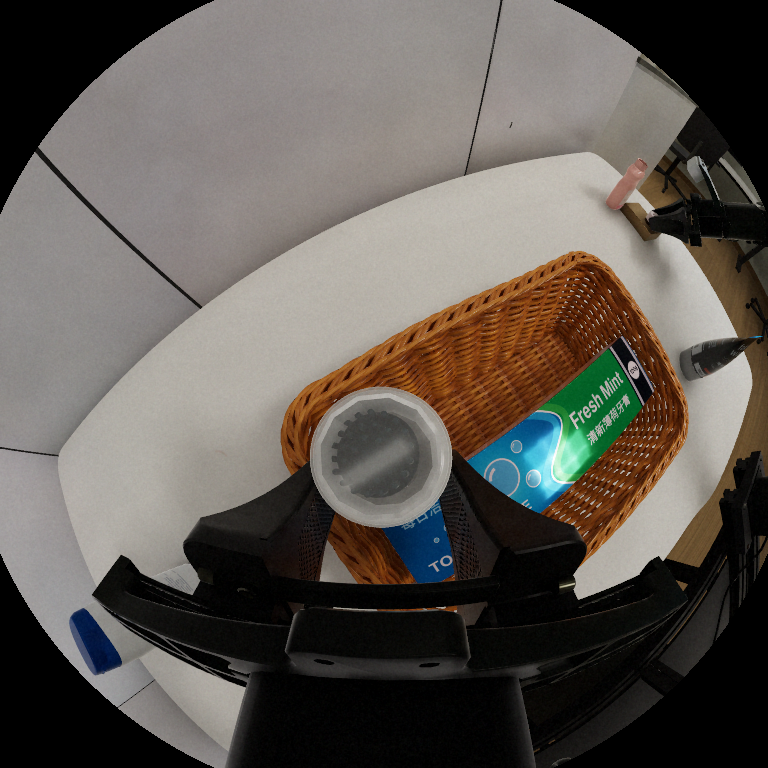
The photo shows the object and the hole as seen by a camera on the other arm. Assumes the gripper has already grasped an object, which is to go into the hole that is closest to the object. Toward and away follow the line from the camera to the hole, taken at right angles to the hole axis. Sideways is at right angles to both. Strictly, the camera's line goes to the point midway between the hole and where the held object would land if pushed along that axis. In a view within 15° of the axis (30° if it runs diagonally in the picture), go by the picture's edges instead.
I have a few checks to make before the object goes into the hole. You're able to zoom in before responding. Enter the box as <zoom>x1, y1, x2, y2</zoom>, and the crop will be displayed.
<zoom>600, 180, 700, 280</zoom>
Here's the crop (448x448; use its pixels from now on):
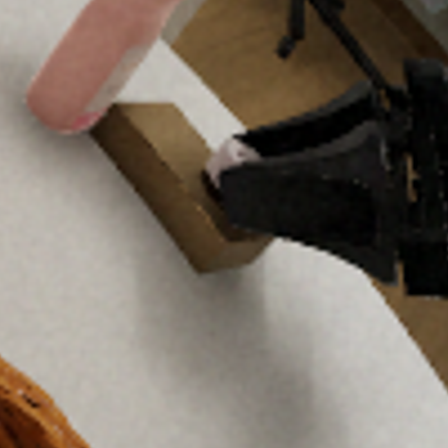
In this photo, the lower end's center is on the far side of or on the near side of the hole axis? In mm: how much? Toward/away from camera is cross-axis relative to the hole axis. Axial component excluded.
Hard to tell from this view: probably between 19.0 mm to the near side and 3.0 mm to the far side. A closer look or another angle would help.
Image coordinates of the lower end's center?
(230, 187)
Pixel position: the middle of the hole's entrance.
(224, 196)
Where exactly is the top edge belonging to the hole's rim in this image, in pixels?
(200, 170)
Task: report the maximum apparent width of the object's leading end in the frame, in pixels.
68
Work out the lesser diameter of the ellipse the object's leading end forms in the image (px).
21
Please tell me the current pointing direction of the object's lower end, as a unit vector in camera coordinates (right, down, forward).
[0.04, 0.24, 0.97]
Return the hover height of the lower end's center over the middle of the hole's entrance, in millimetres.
9.7
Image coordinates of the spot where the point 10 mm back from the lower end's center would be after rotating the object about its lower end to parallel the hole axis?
(244, 171)
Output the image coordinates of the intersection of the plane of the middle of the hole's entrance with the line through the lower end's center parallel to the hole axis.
(216, 202)
